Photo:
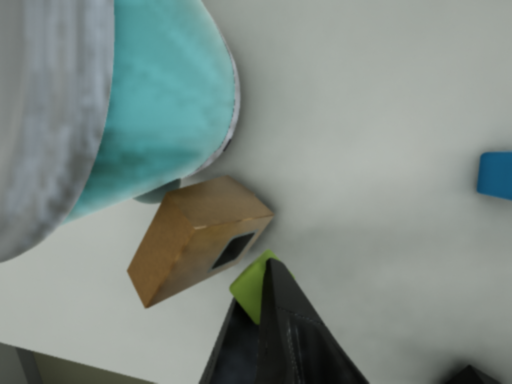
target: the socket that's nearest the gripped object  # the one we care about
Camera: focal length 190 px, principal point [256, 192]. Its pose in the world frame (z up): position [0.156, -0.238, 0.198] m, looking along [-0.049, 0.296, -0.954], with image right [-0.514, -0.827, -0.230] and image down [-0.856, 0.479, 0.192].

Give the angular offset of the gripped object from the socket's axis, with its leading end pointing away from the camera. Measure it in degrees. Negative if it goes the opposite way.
-14
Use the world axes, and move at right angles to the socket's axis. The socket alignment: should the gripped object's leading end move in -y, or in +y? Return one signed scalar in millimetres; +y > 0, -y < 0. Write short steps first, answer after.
Move right ≈ -0.4 mm, along [0.14, -0.83, -0.55]
Move away from the camera ≈ 4.4 mm, along [-0.51, 0.41, -0.75]
y: -0.4 × -0.83 + 4.4 × 0.41 = 2.1 mm
Answer: 2.1
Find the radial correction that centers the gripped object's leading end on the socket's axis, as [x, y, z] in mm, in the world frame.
[-2.3, 2.2, -3.1]
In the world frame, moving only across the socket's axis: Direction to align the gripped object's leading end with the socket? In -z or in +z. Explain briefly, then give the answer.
Move right ≈ -0.4 mm, along [0.14, -0.83, -0.55]
Move away from the camera ≈ 4.4 mm, along [-0.51, 0.41, -0.75]
z: -0.4 × -0.55 + 4.4 × -0.75 = -3.1 mm
Answer: -z
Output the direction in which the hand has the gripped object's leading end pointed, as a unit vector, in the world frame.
[0.94, 0.28, -0.18]
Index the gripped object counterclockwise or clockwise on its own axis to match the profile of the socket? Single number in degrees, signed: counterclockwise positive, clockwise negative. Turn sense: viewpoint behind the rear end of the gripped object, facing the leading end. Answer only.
5
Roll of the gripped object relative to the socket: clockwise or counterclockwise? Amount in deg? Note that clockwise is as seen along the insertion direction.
clockwise, 5°
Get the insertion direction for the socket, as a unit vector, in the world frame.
[0.85, 0.38, -0.37]
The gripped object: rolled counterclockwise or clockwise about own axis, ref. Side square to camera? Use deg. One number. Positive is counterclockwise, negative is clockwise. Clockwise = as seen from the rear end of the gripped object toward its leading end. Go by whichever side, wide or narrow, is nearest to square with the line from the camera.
31
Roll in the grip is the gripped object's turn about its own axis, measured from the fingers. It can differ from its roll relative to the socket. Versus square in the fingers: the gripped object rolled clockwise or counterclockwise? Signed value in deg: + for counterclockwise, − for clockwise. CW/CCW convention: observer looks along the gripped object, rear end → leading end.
-14
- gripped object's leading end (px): [249, 266]
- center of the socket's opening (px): [234, 249]
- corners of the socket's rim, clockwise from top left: [232, 238], [256, 231], [236, 258], [210, 270]
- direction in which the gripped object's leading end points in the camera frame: [-0.67, -0.71, 0.20]
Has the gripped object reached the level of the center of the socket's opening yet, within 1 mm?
no
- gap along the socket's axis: 15.5 mm
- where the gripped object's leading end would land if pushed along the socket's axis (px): [233, 247]
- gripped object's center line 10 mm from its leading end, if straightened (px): [260, 279]
